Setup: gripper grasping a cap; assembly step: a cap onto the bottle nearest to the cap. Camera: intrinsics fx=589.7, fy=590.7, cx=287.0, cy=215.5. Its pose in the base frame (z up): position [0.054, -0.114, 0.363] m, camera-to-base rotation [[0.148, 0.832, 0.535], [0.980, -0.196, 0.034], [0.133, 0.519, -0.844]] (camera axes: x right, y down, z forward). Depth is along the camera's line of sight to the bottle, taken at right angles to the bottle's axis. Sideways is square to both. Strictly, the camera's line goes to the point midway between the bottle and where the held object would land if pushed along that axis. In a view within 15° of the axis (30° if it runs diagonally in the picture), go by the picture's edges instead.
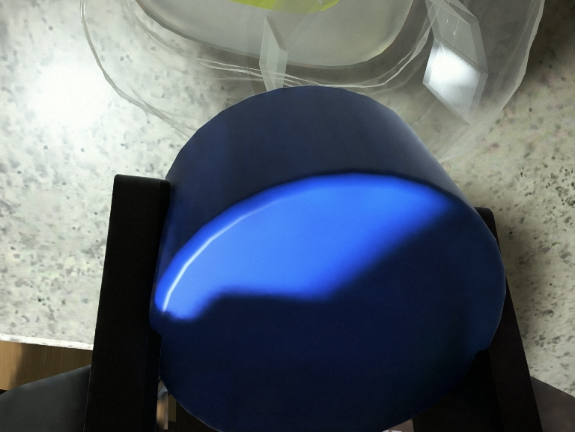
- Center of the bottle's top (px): (381, 90)
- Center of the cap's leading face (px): (299, 215)
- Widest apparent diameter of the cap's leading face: 278 px
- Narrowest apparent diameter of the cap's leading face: 232 px
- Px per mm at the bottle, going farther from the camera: 5.6
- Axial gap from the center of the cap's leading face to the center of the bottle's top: 0.0151 m
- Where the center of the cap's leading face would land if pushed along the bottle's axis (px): (286, 170)
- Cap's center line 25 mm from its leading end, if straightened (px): (331, 326)
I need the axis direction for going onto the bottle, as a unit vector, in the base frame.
[0.00, 0.00, -1.00]
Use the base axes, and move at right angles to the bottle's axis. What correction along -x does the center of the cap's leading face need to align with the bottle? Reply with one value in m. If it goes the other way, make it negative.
0.0111
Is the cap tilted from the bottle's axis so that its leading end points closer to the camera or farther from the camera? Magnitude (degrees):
Closer, 1.3°
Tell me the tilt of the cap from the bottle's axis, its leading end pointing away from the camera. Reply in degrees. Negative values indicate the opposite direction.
-1.3
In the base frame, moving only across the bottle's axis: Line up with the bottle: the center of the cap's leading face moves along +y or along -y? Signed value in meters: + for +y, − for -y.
0.0177
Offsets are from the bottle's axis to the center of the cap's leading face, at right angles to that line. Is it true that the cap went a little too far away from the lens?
Yes
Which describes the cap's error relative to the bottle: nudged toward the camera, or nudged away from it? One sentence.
It's nudged away from the camera.
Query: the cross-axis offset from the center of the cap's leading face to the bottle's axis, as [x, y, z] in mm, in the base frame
[-11.1, 17.7, 0.0]
